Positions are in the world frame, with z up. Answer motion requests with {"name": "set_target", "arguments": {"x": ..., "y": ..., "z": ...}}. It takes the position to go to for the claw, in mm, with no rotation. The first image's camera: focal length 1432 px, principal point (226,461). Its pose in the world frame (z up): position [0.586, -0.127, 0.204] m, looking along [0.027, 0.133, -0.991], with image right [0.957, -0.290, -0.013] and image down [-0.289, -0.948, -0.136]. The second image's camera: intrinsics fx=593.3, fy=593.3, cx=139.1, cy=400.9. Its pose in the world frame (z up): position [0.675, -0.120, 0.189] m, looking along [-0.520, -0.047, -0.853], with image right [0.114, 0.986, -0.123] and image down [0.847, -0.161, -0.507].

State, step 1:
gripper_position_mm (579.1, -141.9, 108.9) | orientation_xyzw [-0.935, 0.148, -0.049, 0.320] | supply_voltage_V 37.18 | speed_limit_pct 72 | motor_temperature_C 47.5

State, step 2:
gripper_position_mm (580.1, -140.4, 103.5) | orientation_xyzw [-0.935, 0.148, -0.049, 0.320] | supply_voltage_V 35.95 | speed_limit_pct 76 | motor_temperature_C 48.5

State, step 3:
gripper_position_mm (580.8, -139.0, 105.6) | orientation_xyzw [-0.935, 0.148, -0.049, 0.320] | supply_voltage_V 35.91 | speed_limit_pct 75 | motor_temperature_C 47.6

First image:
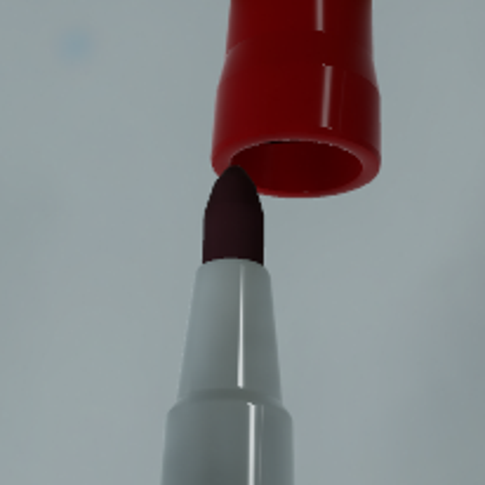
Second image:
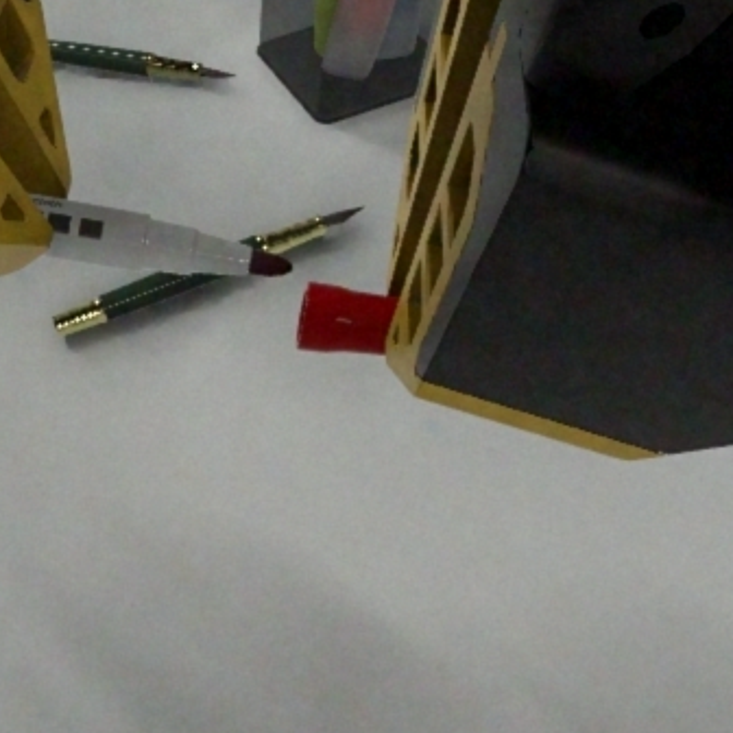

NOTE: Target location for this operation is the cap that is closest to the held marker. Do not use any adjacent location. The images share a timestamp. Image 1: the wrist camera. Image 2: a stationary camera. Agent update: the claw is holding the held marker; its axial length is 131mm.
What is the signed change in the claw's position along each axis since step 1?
(1.7, 2.9, -3.3)
